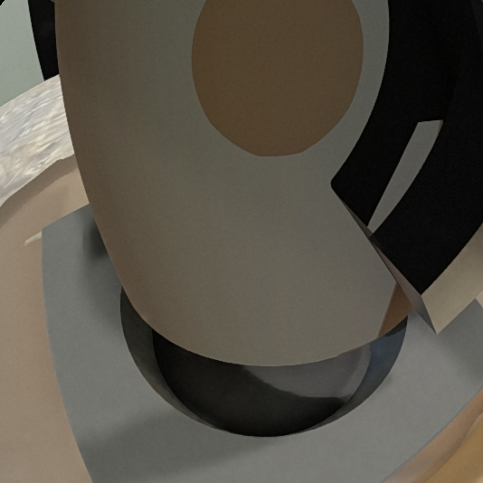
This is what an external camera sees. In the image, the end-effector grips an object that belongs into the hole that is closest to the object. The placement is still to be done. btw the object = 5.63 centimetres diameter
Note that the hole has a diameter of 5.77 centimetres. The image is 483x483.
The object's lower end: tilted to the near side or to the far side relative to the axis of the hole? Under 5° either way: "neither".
Near side

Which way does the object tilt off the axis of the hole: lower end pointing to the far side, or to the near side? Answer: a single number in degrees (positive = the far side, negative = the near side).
-13

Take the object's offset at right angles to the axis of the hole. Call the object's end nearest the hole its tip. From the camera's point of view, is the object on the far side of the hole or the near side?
The far side

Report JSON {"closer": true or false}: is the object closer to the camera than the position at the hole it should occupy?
{"closer": false}

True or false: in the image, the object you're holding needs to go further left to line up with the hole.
True

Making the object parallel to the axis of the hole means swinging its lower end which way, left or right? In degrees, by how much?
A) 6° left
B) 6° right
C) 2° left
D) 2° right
A

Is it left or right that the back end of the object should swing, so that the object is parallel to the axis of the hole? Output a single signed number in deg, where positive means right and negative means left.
6

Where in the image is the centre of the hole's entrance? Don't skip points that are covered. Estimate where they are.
[265, 276]

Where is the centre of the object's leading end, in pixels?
[275, 228]

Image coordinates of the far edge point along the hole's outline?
[275, 178]

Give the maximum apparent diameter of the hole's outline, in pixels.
288

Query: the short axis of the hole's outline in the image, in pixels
258

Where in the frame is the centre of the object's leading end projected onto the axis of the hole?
[267, 256]

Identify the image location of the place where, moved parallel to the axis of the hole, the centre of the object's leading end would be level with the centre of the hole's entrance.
[273, 250]

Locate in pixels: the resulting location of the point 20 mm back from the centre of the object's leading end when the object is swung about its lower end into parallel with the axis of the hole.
[287, 134]

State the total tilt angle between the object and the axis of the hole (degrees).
15
